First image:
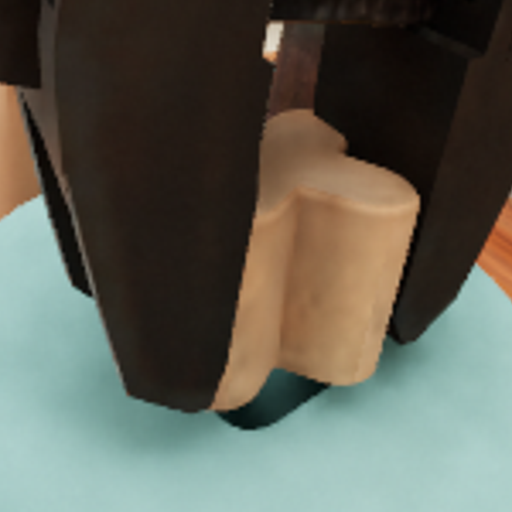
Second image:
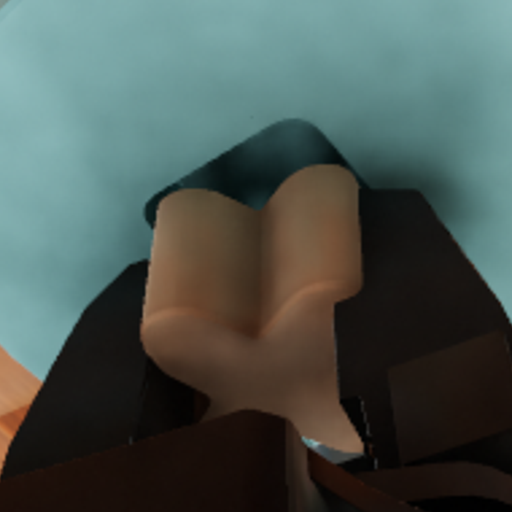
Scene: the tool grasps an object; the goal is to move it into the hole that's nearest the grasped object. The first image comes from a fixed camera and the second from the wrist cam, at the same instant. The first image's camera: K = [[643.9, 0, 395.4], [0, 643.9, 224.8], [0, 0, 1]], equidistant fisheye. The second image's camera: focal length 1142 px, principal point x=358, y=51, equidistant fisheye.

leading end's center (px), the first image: x=254, y=326
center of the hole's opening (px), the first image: x=251, y=330
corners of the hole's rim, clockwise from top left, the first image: x=117, y=309, x=258, y=247, x=384, y=348, x=246, y=443
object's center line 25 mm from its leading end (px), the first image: x=277, y=152
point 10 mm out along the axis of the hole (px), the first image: x=261, y=276
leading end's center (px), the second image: x=274, y=259
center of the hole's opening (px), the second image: x=275, y=225
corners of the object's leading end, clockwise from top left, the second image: x=149, y=195, x=351, y=154, x=390, y=317, x=205, y=352
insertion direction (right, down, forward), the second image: [-0.10, -0.50, 0.86]
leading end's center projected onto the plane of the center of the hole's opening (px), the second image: x=273, y=242
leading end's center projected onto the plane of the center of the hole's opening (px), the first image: x=251, y=345

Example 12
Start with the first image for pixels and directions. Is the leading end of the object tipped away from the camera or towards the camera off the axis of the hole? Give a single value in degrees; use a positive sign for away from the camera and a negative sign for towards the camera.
-4

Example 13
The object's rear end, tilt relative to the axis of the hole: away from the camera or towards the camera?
away

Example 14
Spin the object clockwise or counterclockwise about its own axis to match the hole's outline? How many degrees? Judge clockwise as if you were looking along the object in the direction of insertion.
counterclockwise, 23°

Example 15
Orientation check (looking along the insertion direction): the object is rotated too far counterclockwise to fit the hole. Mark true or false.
False

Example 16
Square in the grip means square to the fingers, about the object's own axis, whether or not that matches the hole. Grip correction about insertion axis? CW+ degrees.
-10°

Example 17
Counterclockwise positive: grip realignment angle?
+10°

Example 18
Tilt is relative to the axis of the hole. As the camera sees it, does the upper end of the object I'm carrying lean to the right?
No

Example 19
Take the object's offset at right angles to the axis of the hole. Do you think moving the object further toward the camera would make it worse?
Yes

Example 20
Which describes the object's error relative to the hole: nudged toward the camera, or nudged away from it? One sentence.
It's nudged toward the camera.

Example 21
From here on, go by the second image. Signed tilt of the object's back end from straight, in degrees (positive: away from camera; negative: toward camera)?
-5°

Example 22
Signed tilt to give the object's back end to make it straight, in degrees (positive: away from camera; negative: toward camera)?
+5°

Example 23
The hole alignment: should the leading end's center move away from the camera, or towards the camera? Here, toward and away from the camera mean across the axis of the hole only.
towards
